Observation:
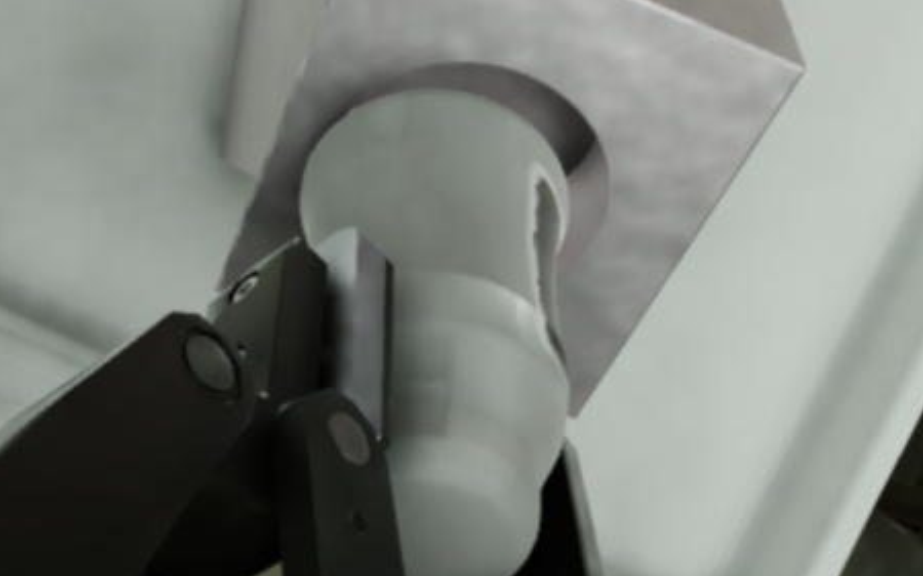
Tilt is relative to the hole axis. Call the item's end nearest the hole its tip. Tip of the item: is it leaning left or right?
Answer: Left.
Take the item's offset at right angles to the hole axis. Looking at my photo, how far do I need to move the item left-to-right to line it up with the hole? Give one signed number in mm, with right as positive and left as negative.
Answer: +5 mm
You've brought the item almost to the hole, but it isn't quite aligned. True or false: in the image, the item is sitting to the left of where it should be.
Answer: True
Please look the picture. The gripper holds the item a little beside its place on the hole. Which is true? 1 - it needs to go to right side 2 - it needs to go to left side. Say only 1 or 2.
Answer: 1
